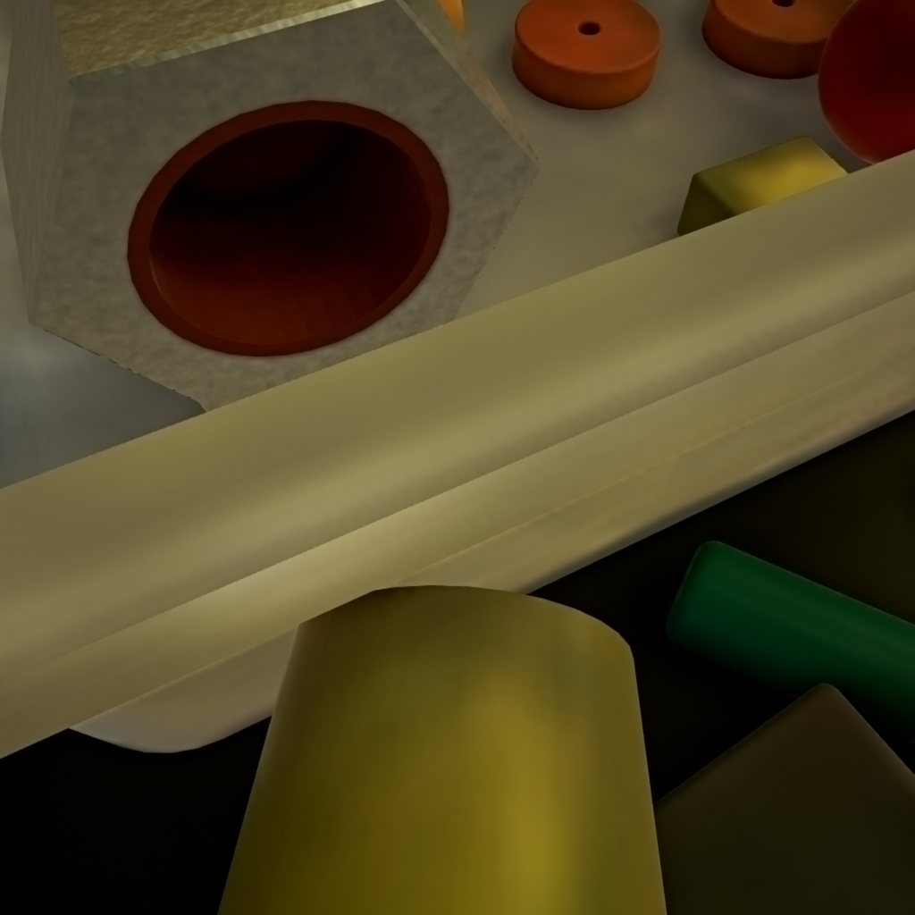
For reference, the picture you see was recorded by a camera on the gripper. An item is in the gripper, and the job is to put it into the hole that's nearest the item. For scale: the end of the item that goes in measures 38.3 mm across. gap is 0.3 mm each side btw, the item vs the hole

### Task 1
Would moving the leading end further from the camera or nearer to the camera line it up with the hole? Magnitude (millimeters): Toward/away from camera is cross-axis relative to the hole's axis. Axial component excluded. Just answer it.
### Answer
Further, 6.5 mm

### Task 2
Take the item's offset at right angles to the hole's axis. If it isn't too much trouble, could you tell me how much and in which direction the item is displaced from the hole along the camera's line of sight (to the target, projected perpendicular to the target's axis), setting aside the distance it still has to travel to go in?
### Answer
6.5 mm toward the camera

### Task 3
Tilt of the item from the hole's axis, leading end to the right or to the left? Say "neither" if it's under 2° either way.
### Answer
Right

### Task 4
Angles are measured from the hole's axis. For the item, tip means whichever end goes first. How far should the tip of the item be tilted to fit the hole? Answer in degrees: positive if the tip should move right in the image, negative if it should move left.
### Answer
-24.0°
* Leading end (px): (462, 658)
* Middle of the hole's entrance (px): (296, 244)
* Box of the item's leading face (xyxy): [293, 585, 633, 712]
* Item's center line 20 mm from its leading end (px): (446, 883)
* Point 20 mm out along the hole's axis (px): (337, 350)
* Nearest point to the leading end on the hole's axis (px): (465, 681)
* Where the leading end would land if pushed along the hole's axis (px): (287, 208)
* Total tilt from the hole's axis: 24.2°
